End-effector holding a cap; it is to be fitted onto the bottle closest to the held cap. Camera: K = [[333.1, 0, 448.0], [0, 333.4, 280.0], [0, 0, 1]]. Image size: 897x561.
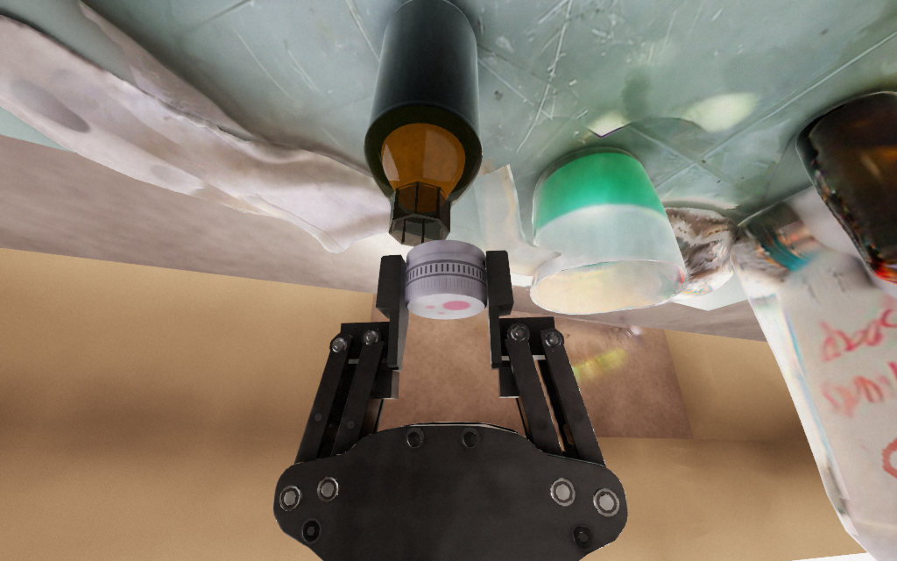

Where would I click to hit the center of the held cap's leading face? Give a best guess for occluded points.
[445, 260]
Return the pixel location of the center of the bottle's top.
[419, 232]
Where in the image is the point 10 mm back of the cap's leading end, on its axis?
[445, 285]
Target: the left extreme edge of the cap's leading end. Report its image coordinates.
[406, 259]
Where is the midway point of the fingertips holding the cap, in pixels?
[445, 265]
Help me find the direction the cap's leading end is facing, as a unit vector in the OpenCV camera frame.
[0.00, -0.91, 0.40]
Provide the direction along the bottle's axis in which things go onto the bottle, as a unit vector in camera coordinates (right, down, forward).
[0.02, -0.90, 0.43]
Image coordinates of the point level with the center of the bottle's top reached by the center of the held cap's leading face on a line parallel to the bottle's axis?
[446, 232]
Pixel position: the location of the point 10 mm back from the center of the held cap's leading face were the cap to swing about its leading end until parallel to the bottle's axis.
[445, 284]
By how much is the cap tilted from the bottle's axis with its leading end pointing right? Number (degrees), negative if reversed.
-1
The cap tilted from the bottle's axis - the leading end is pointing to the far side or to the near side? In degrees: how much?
near side, 2°
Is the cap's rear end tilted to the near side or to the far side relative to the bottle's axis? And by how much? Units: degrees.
far side, 2°
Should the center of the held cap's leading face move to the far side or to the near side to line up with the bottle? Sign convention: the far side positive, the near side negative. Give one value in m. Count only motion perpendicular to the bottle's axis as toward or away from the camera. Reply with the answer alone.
0.001
